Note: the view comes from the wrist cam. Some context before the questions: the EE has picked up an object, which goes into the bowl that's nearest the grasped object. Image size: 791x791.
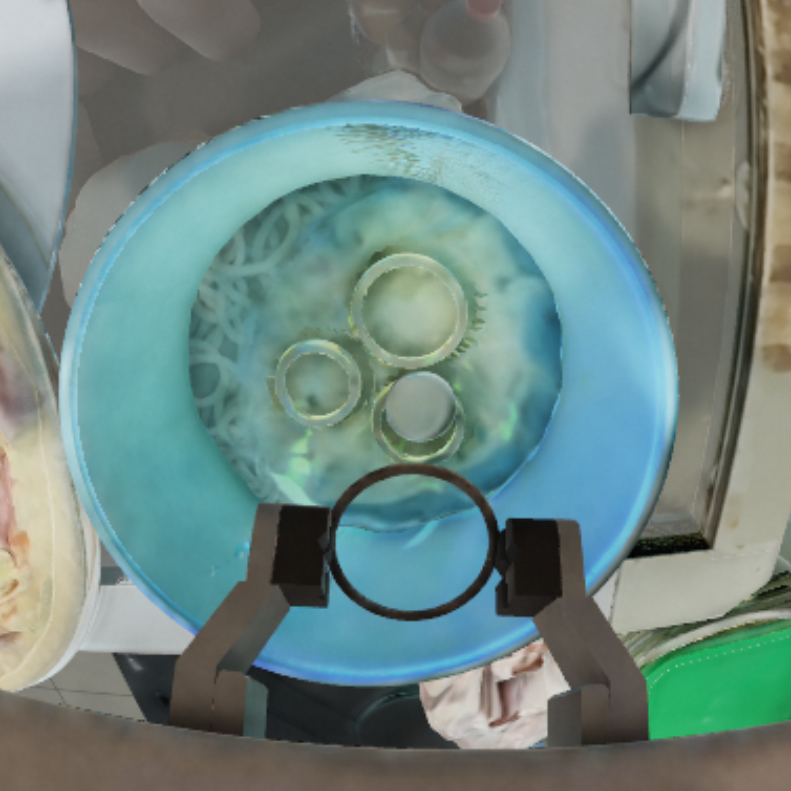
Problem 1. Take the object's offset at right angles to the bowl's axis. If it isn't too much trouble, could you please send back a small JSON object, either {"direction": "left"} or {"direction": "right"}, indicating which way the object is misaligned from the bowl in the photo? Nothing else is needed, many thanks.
{"direction": "right"}
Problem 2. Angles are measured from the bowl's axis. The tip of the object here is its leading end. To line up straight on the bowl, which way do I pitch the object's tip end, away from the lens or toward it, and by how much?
Toward the lens, 7°
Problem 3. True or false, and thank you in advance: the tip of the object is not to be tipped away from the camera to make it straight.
True
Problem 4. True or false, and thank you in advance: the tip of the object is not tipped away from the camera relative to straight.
False
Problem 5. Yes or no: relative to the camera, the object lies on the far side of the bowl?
Yes
